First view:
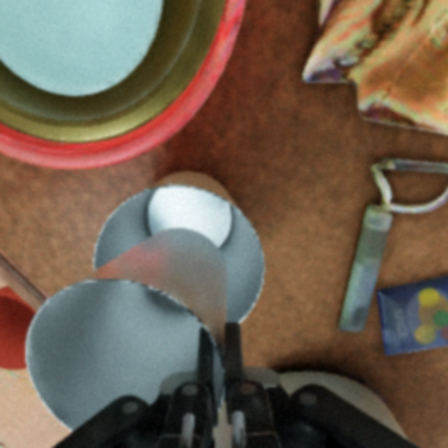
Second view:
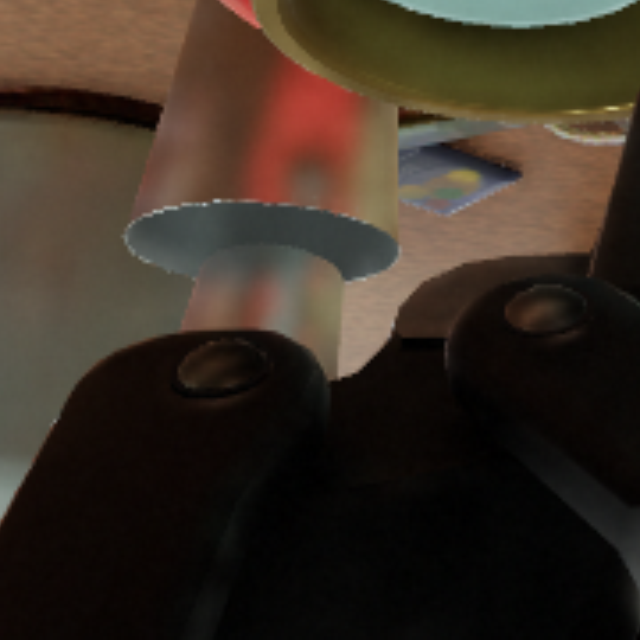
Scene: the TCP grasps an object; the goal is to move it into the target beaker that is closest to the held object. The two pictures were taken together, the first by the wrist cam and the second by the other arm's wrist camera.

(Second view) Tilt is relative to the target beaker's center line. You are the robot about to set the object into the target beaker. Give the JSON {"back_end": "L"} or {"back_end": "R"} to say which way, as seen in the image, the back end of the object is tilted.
{"back_end": "L"}
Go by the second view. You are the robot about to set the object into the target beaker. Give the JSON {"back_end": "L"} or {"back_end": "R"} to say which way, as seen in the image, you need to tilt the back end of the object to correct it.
{"back_end": "R"}
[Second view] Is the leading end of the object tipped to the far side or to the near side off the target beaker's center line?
Far side
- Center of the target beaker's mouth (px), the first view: (178, 272)
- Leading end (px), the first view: (182, 272)
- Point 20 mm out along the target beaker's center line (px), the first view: (176, 285)
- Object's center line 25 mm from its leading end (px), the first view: (173, 286)
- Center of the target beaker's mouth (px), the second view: (264, 247)
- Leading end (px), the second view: (273, 271)
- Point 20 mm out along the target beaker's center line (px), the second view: (257, 294)
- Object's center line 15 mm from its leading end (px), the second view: (267, 305)
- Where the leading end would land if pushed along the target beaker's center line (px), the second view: (277, 247)
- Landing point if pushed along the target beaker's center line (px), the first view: (183, 266)
